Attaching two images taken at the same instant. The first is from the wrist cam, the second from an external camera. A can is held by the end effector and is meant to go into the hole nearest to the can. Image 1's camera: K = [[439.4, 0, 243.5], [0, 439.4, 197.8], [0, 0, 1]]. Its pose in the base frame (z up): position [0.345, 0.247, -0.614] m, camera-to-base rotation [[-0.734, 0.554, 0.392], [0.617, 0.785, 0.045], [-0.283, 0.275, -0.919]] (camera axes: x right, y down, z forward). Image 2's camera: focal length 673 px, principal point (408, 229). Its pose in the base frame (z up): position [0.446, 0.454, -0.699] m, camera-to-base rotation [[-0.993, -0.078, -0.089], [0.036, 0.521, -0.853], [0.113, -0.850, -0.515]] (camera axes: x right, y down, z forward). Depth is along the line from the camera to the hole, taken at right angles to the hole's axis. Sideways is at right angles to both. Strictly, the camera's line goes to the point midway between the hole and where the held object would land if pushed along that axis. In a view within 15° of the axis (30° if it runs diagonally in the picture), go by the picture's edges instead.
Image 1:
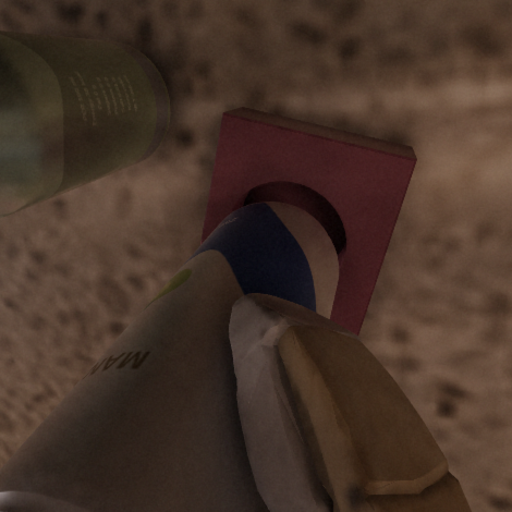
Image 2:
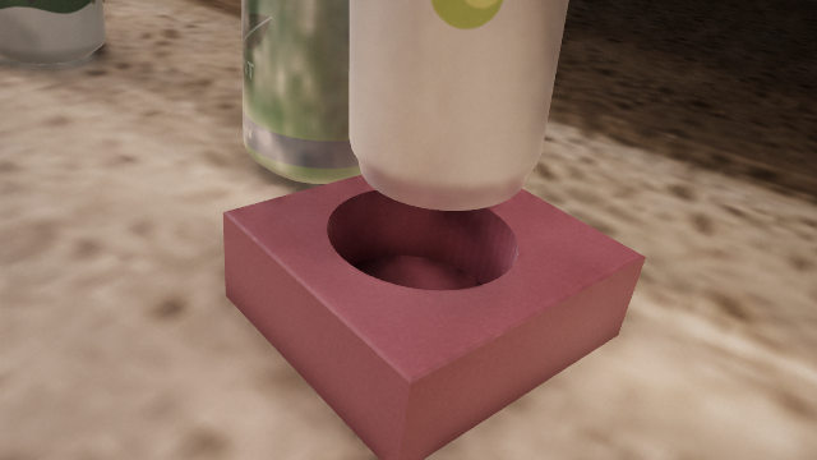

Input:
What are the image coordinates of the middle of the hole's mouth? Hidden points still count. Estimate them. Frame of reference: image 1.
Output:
(283, 240)
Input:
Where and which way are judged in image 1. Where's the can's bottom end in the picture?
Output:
(277, 253)
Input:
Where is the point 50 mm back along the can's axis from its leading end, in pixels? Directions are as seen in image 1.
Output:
(240, 324)
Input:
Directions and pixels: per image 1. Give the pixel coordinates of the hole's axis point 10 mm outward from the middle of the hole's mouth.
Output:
(279, 248)
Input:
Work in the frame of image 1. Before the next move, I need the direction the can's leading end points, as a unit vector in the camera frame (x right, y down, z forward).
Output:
[0.30, -0.34, 0.89]
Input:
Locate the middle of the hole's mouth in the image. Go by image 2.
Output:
(423, 232)
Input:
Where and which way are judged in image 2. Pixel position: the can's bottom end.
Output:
(442, 168)
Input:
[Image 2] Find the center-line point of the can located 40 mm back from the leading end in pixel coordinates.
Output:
(455, 28)
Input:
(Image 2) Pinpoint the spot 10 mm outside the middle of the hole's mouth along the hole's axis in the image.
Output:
(427, 203)
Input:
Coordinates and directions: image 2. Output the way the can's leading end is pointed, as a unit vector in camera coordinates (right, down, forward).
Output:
[-0.05, 0.83, 0.55]
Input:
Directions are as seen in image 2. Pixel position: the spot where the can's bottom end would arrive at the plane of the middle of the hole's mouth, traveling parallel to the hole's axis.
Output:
(432, 231)
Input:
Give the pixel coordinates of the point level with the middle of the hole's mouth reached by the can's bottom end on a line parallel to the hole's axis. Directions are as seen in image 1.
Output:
(287, 235)
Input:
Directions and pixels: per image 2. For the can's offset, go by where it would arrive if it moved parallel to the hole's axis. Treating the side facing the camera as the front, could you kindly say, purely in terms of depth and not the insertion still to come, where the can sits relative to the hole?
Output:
Behind it
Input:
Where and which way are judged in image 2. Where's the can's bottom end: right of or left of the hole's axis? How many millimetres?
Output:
right, 3 mm
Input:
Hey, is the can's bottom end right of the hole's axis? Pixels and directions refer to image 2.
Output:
yes
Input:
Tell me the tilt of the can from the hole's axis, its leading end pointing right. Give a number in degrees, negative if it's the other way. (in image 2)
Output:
+3.4
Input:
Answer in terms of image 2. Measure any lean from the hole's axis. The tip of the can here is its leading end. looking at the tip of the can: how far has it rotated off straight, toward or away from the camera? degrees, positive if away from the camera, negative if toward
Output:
+2.8°
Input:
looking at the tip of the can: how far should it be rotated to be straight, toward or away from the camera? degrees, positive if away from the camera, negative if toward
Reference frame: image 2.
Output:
-2.8°
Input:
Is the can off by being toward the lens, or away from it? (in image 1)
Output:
Toward the lens, 3 mm.
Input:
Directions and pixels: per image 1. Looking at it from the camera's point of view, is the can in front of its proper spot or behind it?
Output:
front
